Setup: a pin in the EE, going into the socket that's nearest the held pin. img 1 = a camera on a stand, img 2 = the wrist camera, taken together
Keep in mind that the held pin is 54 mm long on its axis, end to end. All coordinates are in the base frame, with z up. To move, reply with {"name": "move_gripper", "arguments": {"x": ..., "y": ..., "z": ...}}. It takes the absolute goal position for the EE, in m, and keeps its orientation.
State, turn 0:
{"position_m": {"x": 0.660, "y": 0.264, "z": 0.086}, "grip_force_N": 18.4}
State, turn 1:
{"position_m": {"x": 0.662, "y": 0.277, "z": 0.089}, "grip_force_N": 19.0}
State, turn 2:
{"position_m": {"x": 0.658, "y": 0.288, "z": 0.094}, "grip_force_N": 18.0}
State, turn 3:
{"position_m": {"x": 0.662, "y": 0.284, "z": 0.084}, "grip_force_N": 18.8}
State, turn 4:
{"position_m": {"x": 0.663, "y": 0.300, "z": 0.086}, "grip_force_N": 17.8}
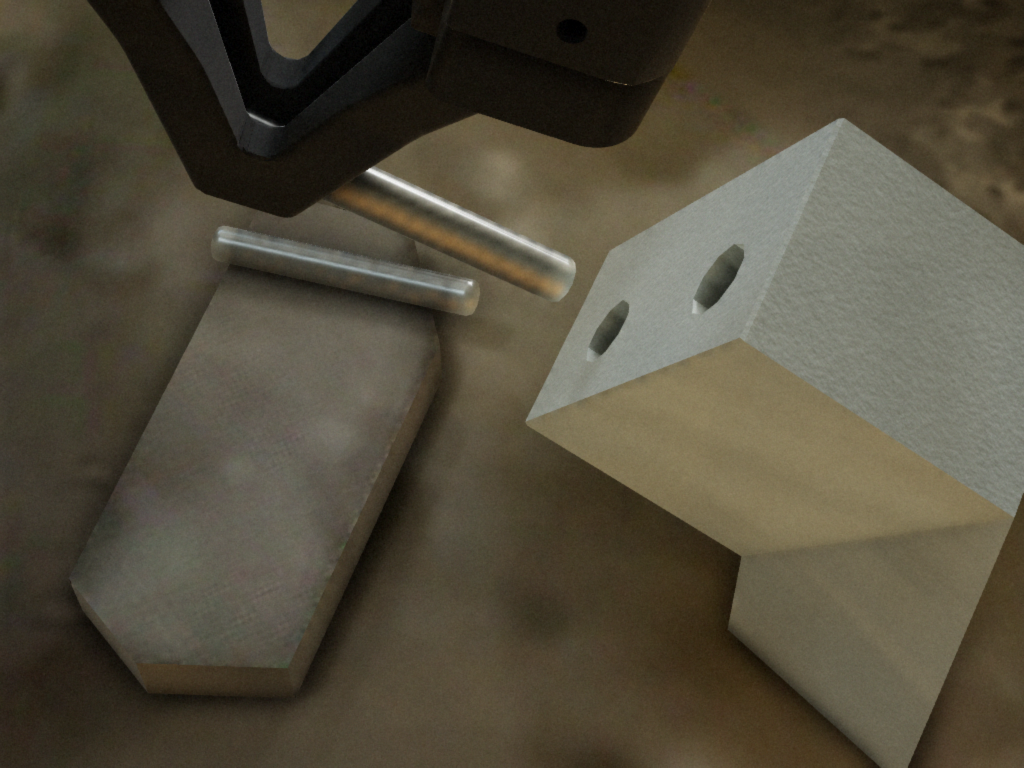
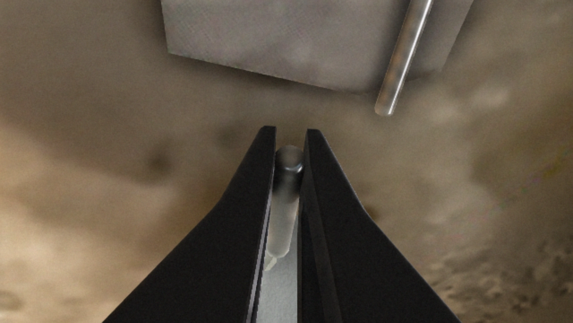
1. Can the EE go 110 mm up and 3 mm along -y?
{"name": "move_gripper", "arguments": {"x": 0.663, "y": 0.297, "z": 0.196}}
